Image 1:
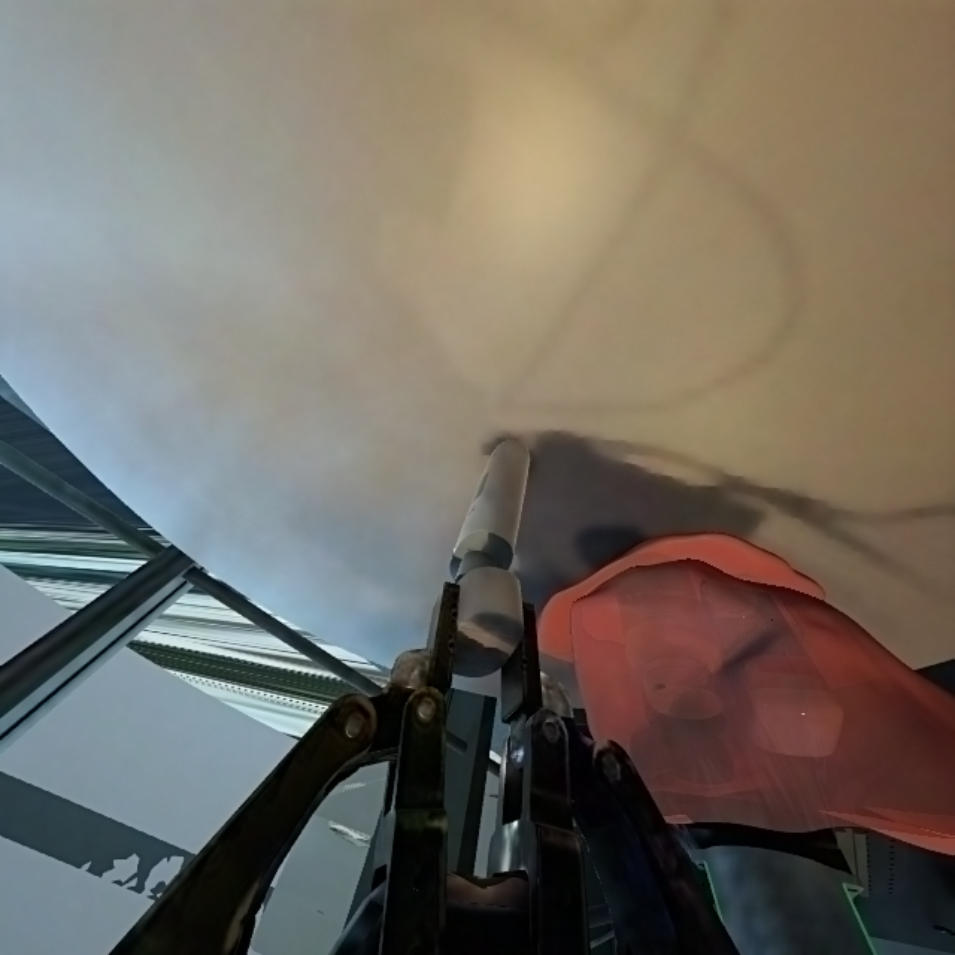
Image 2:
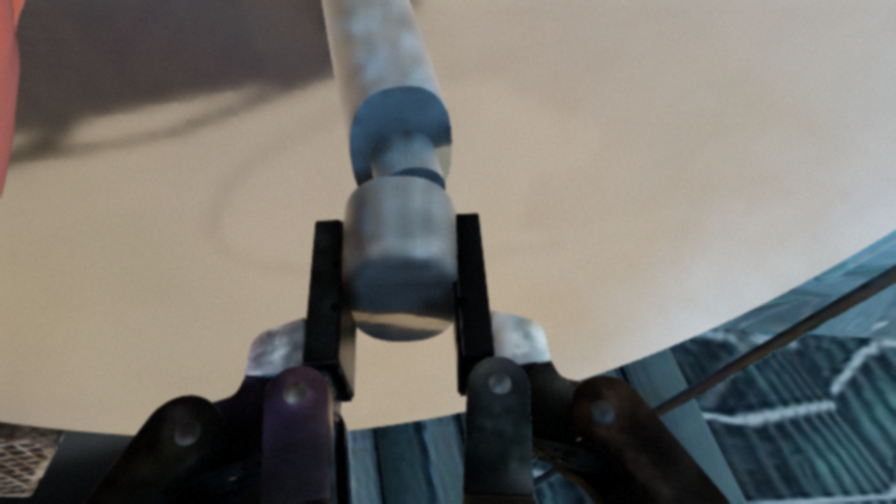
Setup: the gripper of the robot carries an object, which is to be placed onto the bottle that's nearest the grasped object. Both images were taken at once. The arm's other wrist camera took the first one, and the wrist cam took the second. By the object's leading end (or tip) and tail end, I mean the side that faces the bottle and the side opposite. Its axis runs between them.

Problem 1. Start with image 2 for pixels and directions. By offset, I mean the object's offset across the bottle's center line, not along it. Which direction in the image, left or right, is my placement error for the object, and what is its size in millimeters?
Left, 5.0 mm
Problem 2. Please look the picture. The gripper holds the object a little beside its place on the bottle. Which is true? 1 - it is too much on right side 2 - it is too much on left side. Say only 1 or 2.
2
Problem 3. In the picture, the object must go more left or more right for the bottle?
More right
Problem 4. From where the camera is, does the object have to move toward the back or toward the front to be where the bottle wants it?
front
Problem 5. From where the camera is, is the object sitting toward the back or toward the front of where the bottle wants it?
back
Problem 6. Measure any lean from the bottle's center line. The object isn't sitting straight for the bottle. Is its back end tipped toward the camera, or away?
Away
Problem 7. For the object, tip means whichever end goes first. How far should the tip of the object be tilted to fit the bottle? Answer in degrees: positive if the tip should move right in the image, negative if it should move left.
-11°
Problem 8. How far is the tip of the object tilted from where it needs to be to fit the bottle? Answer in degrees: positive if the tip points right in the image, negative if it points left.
+11°
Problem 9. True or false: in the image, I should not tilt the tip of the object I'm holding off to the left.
False
